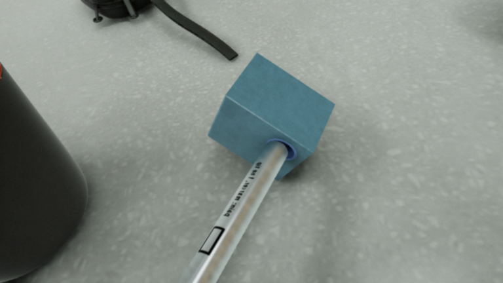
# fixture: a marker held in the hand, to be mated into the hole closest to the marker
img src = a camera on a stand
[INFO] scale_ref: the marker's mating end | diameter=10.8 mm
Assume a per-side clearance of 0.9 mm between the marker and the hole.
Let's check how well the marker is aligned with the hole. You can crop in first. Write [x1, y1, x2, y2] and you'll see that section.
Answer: [180, 110, 320, 250]
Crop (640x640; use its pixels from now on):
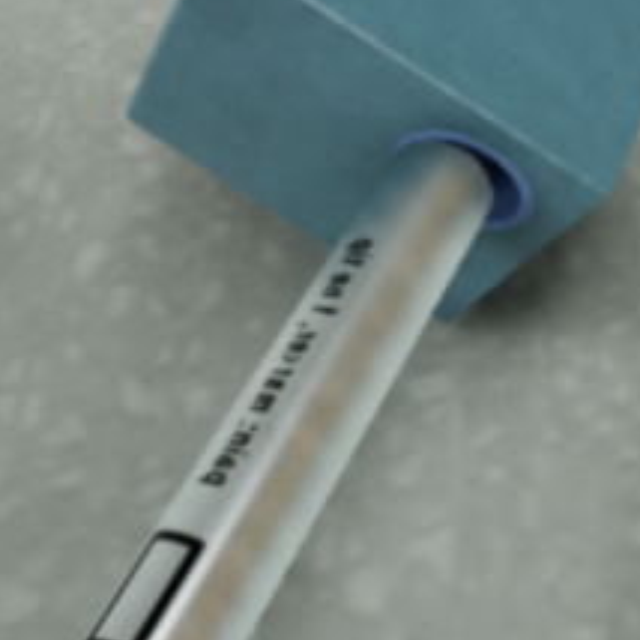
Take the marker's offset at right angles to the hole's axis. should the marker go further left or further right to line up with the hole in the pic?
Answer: further right
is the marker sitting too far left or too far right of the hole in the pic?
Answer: too far left
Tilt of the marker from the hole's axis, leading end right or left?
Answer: Right
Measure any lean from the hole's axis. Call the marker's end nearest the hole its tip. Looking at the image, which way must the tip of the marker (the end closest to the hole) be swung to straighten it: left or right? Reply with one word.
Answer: left
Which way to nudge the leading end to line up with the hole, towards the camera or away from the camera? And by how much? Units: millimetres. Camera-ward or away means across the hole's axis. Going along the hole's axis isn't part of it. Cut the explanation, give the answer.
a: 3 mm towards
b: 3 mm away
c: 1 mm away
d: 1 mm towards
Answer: b
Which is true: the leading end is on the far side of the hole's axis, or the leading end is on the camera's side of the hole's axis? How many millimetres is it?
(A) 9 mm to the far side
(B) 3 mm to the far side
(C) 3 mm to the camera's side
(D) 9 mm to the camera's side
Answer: C
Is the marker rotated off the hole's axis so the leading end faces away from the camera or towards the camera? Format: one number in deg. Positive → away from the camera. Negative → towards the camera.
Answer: 7
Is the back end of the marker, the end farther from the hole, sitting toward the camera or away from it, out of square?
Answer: Toward the camera
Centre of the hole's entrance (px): [462, 181]
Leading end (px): [446, 174]
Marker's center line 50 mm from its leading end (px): [193, 596]
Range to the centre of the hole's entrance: 14.7 cm
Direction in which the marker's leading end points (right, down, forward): [0.45, -0.65, 0.62]
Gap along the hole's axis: 2 mm
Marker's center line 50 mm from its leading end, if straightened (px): [204, 628]
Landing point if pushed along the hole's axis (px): [454, 160]
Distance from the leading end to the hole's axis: 3 mm
